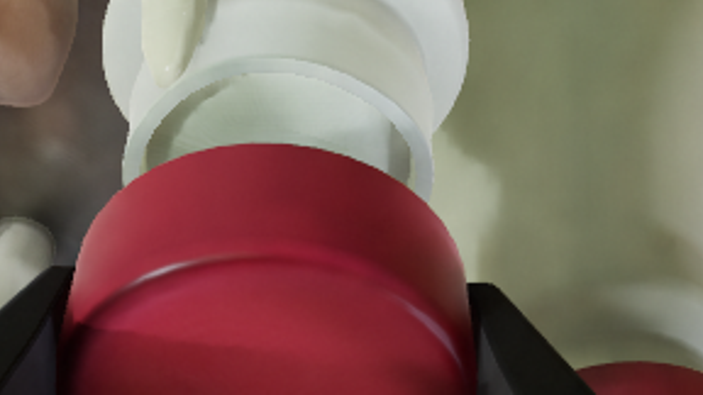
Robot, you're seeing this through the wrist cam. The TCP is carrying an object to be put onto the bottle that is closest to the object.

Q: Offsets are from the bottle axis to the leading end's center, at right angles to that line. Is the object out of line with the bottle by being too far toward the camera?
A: No
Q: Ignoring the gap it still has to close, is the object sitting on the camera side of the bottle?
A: No
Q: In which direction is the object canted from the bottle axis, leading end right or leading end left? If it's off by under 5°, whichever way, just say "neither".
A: neither
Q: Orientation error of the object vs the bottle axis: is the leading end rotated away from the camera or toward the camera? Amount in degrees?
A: away, 2.0°
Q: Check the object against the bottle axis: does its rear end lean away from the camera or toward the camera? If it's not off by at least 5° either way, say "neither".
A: neither
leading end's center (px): (270, 294)
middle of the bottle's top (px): (271, 181)
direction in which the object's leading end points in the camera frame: [0.04, -0.49, 0.87]
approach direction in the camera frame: [0.04, -0.52, 0.86]
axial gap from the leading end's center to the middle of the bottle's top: 12.1 mm
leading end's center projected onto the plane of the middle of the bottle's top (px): (275, 206)
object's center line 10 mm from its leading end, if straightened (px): (265, 380)
